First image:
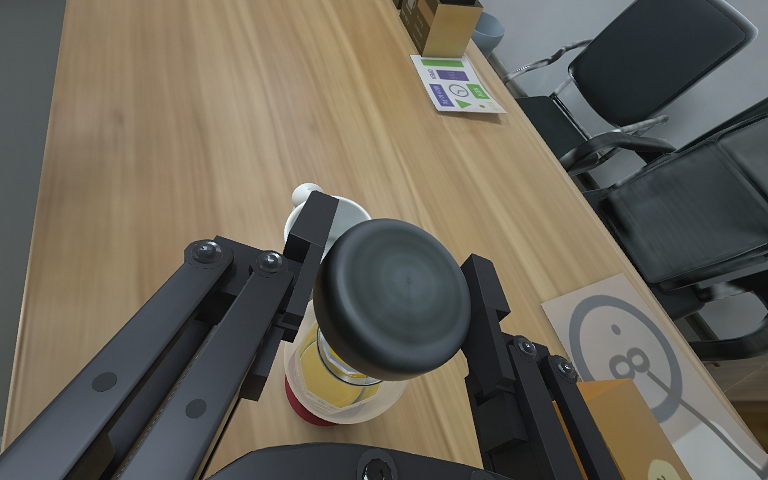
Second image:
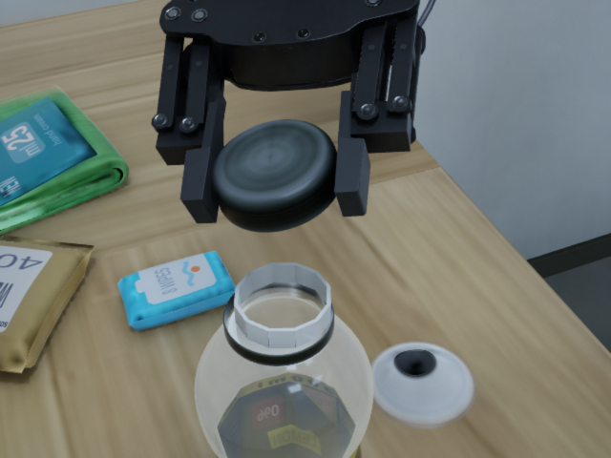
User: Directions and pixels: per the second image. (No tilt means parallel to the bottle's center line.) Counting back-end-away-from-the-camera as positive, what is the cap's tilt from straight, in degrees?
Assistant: -5 degrees
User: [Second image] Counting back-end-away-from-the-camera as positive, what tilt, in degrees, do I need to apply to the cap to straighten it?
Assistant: 5 degrees
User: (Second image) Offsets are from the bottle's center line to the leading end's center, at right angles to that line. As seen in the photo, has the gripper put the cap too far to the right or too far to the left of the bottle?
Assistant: It has put it too far to the right.
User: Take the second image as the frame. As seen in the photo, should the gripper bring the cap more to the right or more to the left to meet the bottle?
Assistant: It should bring it more to the left.
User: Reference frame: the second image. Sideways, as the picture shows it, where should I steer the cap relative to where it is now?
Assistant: Further left
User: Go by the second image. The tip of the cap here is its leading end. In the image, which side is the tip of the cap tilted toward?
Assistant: Right
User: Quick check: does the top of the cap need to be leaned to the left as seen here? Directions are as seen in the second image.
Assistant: No.
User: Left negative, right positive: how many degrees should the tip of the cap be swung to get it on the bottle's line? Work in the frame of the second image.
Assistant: -13°
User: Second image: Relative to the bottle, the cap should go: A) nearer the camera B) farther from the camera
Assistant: A
